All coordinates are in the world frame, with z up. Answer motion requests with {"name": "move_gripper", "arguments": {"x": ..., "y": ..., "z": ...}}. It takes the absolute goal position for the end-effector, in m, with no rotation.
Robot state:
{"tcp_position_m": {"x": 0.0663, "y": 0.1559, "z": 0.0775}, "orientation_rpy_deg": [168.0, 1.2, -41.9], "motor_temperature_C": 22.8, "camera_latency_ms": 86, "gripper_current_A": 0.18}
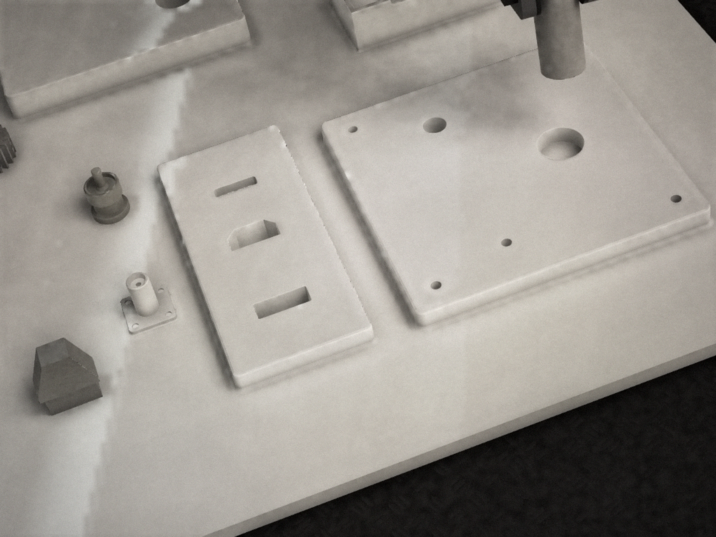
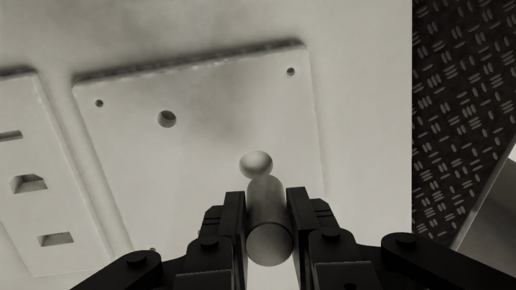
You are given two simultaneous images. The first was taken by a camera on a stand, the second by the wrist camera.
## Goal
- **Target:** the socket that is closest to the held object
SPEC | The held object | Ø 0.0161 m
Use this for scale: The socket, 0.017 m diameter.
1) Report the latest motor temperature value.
22.8 C
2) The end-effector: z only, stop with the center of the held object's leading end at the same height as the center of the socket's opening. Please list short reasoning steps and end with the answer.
Now at {"x": 0.0663, "y": 0.1559, "z": 0.0775}
Move by {"x": 0.0000, "y": 0.0000, "z": -0.0306}
x: 0.0663 + 0.0000 = 0.0663
y: 0.1559 + 0.0000 = 0.1559
z: 0.0775 - 0.0306 = 0.0469
=> {"name": "move_gripper", "arguments": {"x": 0.0663, "y": 0.1559, "z": 0.0469}}
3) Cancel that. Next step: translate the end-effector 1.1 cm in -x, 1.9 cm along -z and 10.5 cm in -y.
{"name": "move_gripper", "arguments": {"x": 0.0553, "y": 0.0509, "z": 0.0585}}
